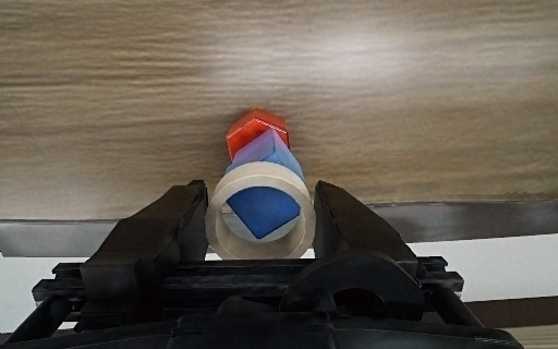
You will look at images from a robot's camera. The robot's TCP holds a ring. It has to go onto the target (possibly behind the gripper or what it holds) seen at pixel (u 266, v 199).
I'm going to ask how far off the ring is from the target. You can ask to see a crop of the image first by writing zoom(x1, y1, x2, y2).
zoom(150, 120, 330, 300)
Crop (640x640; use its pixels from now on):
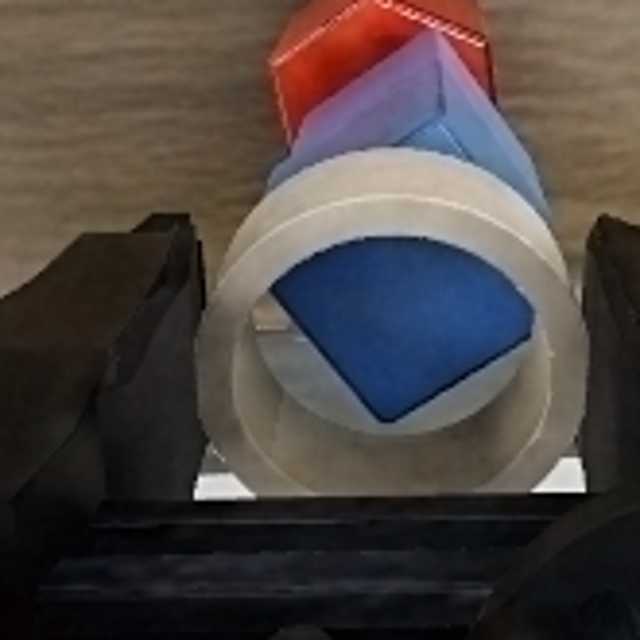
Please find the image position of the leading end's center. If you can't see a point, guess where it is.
(394, 313)
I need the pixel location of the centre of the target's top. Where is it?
(411, 282)
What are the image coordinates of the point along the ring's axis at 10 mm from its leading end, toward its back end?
(394, 356)
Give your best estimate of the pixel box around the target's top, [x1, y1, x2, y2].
[231, 112, 585, 435]
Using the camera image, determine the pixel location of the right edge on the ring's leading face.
(569, 316)
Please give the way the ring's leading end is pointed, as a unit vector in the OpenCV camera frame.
[-0.05, -0.35, 0.93]
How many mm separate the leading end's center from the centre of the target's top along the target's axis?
3 mm
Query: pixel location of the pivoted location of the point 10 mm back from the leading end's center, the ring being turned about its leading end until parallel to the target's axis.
(393, 356)
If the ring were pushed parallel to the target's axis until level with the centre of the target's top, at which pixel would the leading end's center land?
(395, 302)
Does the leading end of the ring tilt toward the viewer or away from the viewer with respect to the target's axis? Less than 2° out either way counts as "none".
none
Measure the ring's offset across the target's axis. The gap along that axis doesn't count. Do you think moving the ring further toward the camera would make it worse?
No
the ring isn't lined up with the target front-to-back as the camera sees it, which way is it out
back, away from the camera
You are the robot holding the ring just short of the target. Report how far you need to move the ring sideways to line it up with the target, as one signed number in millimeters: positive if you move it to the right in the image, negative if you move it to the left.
+2 mm
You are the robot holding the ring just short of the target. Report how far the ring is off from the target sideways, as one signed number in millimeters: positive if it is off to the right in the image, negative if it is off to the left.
-2 mm
